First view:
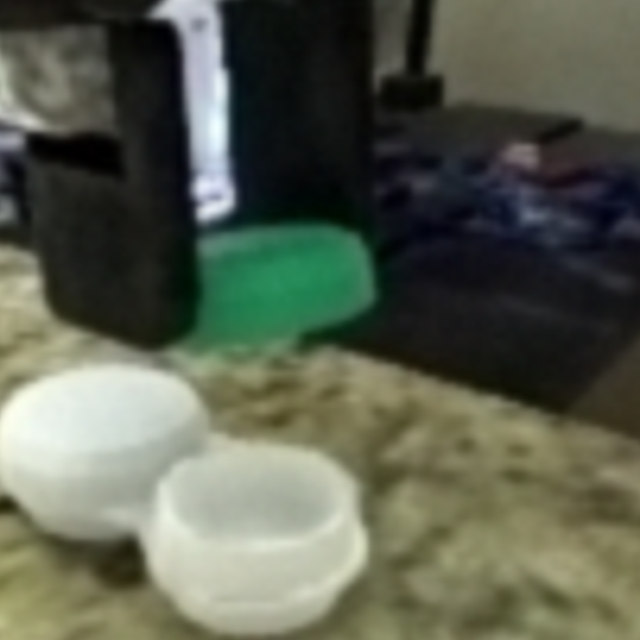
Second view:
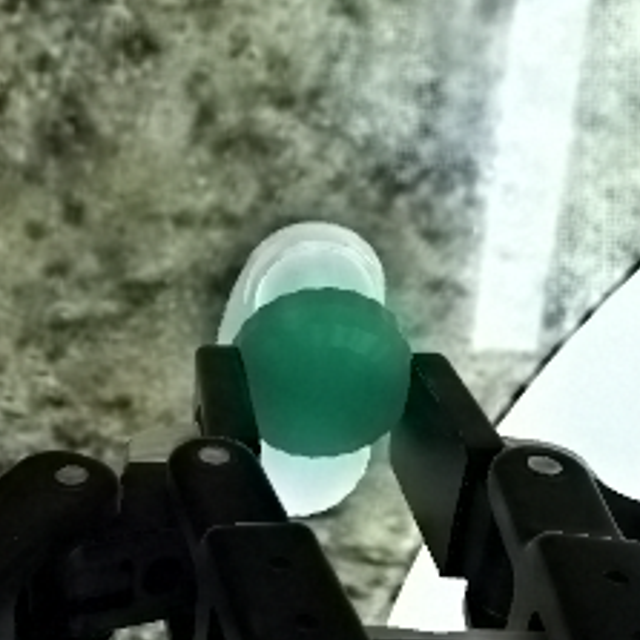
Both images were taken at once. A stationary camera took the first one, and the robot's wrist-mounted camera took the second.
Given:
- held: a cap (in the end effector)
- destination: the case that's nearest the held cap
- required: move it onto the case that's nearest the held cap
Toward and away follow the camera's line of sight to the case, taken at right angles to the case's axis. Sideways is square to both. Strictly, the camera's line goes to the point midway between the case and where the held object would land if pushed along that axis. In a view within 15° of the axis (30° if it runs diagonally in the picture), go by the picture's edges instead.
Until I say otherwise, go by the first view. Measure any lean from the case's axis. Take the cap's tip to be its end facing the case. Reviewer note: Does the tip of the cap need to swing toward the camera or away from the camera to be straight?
The tip needs to swing 10° away from the camera.
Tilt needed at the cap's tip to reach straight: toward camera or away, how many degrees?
Away, 10°
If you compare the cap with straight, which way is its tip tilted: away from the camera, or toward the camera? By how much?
Toward the camera, 10 degrees
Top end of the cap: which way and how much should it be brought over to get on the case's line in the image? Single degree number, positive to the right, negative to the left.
10°
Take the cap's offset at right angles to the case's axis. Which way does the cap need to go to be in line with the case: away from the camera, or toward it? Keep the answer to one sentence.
It needs to go toward the camera.
